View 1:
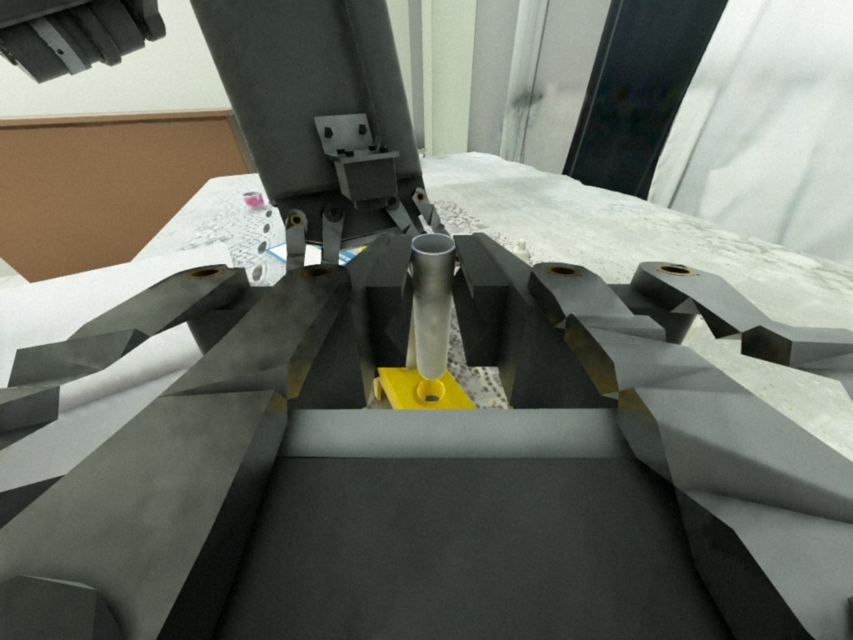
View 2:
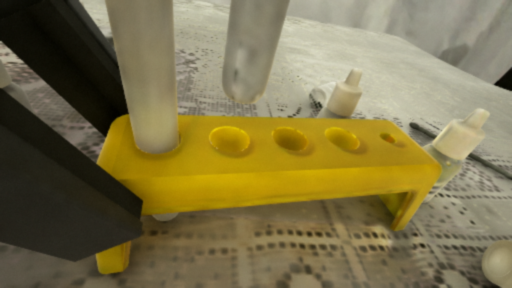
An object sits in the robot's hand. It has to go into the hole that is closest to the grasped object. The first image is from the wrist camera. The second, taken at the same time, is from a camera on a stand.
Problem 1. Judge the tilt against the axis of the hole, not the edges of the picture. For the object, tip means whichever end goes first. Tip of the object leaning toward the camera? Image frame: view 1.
No

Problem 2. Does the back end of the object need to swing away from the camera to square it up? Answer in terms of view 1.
Yes

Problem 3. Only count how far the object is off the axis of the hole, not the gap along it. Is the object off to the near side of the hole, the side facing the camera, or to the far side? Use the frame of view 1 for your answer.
near

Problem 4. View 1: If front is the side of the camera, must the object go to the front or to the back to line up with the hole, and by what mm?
To the back, 2 mm.
